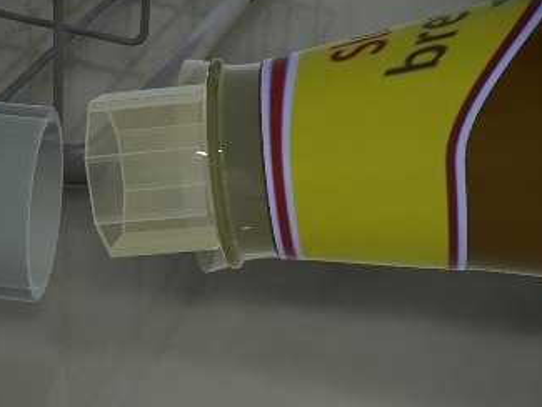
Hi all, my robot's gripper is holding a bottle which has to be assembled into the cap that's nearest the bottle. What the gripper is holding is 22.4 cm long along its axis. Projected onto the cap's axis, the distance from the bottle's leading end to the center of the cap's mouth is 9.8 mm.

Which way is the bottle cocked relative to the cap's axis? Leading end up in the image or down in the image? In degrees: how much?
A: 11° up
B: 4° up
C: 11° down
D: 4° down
C
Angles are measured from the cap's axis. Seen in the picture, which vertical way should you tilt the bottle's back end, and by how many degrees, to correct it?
Down, 11°
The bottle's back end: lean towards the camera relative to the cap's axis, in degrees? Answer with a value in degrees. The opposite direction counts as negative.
7
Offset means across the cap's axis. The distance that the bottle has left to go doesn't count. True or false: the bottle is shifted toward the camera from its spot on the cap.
True
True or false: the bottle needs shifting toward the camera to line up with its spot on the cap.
False
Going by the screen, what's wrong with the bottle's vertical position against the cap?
It's high
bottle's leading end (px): (106, 175)
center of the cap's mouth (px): (45, 205)
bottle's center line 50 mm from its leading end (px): (420, 146)
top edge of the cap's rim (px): (53, 119)
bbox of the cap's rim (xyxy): [28, 120, 61, 290]
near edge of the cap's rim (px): (29, 205)
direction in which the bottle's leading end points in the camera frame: [-0.99, 0.07, 0.13]
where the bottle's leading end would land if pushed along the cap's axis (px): (45, 169)
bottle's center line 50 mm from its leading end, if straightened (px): (416, 207)
